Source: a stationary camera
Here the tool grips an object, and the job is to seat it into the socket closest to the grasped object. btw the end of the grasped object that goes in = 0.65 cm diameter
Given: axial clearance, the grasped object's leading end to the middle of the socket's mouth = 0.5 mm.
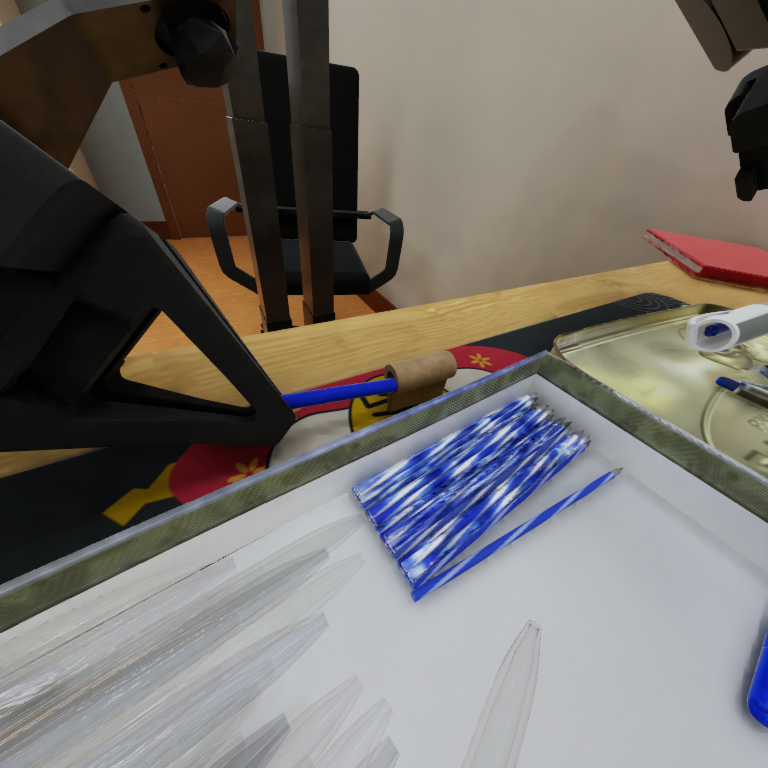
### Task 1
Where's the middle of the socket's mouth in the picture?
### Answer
(391, 379)
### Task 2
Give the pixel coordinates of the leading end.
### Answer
(394, 384)
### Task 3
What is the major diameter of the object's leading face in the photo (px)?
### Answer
13
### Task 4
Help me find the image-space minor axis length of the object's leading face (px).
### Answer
6
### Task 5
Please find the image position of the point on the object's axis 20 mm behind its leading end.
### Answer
(355, 391)
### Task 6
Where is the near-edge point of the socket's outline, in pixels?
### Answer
(394, 378)
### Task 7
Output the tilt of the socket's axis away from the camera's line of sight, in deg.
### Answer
64
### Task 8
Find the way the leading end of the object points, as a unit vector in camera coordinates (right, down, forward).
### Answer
[0.90, -0.14, 0.42]
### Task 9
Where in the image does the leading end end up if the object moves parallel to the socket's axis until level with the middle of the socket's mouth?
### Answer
(394, 384)
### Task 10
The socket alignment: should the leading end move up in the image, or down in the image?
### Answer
up
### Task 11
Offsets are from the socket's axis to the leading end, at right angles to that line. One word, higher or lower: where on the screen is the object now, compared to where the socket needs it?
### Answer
lower
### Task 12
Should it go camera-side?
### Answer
No.
